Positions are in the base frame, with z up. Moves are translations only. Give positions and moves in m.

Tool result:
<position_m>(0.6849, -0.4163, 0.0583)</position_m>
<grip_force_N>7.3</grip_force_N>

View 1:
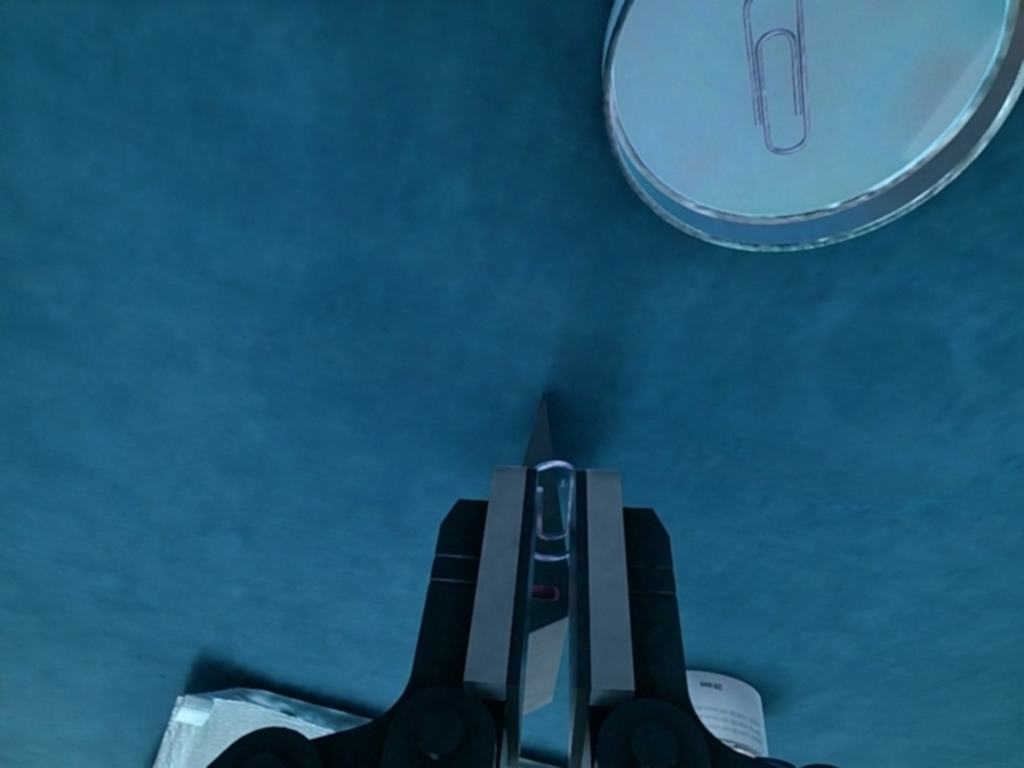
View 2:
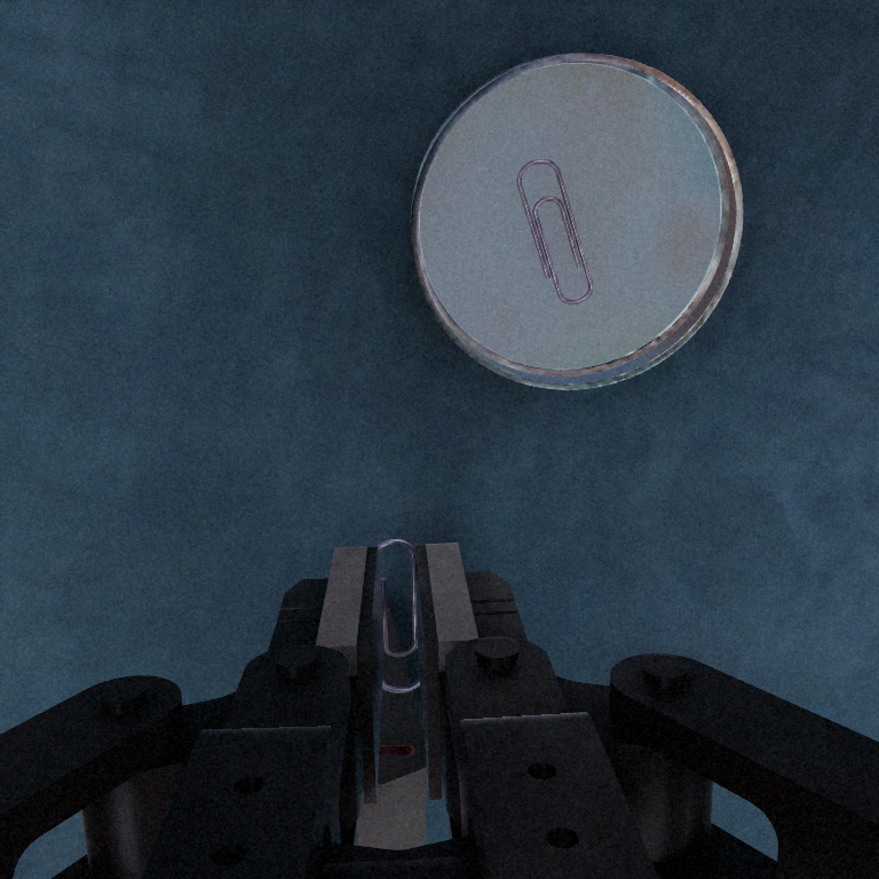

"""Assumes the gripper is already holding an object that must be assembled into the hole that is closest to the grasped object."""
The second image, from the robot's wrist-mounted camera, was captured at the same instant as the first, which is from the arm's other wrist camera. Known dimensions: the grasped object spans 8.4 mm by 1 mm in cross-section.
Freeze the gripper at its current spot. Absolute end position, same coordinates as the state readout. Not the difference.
(0.6849, -0.4163, 0.0583)
